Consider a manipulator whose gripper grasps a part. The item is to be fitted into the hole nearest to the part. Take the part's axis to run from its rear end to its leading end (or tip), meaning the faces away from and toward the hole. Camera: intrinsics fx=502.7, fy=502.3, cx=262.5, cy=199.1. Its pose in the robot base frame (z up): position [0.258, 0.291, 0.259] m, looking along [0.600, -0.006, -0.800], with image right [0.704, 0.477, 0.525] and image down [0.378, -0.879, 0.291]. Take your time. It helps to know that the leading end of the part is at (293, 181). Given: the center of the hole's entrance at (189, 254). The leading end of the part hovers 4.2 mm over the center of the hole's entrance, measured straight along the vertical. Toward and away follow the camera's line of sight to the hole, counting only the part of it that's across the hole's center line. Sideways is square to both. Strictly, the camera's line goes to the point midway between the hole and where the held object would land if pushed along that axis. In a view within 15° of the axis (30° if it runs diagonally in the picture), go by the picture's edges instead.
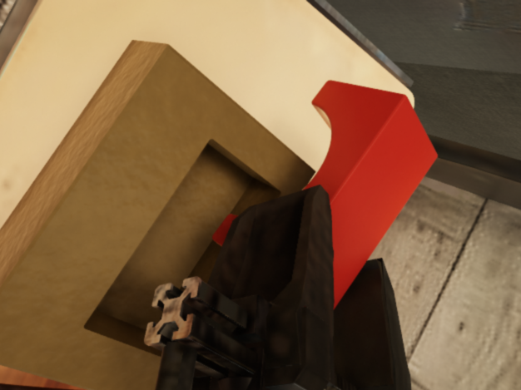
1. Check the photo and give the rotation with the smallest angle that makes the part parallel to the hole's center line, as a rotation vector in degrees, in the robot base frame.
[1, -7, 0]

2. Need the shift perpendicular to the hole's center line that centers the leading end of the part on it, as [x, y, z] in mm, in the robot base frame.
[-18.4, -35.1, 0.0]

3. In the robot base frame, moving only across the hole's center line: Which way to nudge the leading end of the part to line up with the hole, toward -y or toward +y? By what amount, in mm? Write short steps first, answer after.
Move toward the bottom of the picture ≈ 36.7 mm, along [-0.09, -1.00, 0.00]
Move away from the viewer ≈ -15.0 mm, along [1.00, -0.09, 0.00]
y: 36.7 × -1.0 + -15.0 × -0.09 = -35.4 mm
=> -y, 35.4 mm

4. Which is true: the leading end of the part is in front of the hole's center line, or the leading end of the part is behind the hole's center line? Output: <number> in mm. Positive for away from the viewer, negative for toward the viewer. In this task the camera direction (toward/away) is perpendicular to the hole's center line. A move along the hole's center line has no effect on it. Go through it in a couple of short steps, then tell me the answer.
Leading end at (293, 181), hole at (189, 254)
Gap along the axis ≈ 4.2 mm
Pushed straight in, it lands at (286, 177)
Its miss has a component of 38.8 px away from the viewer
Scale that way ≈ 2.59 px/mm
Offset = 38.8 / 2.59 = 15.0 mm
=> 15.0

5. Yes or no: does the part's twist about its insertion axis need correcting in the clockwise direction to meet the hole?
No

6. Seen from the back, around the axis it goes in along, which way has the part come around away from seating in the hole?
Clockwise

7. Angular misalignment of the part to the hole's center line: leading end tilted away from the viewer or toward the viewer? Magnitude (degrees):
Toward, 7 deg

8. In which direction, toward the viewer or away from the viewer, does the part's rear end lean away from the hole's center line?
Away

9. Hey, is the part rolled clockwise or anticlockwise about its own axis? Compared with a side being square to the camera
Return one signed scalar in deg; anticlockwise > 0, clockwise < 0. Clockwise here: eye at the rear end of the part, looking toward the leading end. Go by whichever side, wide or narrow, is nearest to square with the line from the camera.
-17

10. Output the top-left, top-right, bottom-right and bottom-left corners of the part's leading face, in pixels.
(327, 78), (364, 133), (262, 277), (209, 237)

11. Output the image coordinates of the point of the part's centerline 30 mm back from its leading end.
(365, 212)

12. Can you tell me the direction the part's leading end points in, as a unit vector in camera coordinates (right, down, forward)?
[-0.61, -0.32, 0.72]

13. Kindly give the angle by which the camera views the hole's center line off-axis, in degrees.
34 deg

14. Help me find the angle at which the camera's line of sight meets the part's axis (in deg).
46 deg

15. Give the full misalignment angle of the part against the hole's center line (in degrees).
7 deg
